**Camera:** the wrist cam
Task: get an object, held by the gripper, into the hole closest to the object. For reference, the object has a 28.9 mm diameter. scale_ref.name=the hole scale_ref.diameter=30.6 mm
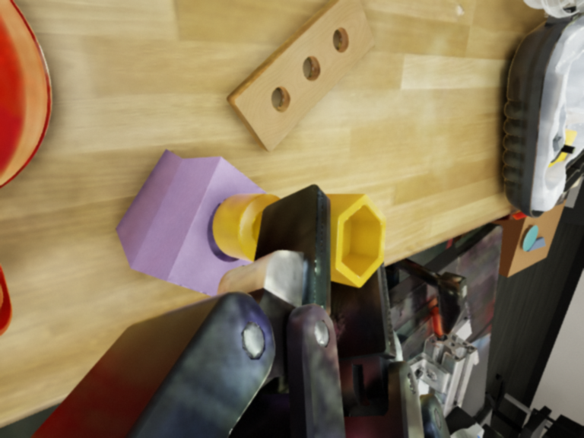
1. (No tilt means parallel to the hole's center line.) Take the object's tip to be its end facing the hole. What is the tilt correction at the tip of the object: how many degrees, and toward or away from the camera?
9° toward the camera
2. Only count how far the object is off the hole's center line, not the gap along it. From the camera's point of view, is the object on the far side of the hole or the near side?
The near side
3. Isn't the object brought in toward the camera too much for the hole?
Yes
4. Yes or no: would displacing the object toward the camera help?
No
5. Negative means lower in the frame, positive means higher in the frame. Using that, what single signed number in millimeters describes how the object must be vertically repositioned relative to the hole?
-2.2 mm
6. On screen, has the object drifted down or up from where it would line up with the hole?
Up
